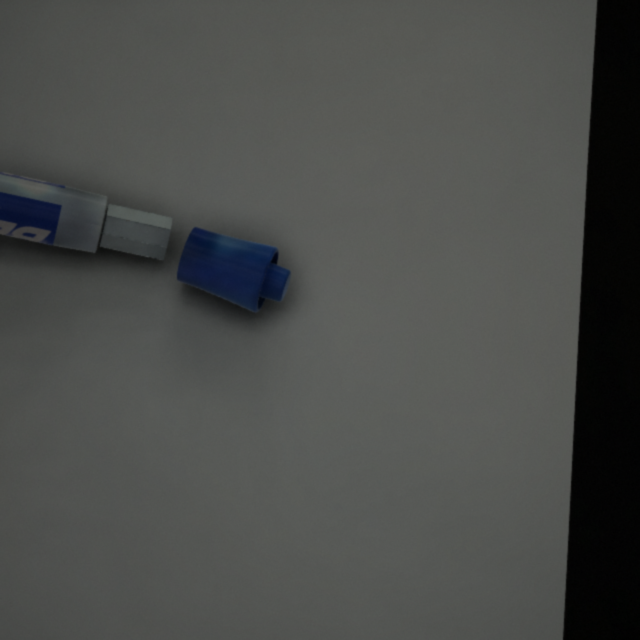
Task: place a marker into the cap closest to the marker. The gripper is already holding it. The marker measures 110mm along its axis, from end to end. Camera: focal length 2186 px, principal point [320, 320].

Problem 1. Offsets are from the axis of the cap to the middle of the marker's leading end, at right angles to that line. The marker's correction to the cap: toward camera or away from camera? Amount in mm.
Toward camera, 6 mm.
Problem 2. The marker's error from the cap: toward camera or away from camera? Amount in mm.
Away from camera, 6 mm.
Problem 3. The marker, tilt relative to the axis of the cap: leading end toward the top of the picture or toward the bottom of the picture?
Up
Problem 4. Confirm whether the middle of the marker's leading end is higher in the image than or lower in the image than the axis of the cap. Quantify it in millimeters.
2 mm higher
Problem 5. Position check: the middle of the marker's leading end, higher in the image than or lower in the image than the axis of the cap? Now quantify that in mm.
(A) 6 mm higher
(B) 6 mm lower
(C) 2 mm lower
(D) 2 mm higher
D
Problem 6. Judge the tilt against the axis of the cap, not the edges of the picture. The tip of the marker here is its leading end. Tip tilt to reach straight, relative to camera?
14° toward the camera.
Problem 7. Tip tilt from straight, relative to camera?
14° away from the camera.
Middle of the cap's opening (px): [186, 253]
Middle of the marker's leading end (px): [167, 239]
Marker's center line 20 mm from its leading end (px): [97, 223]
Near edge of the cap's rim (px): [182, 252]
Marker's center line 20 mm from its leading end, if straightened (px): [100, 217]
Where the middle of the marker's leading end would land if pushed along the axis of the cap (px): [193, 247]
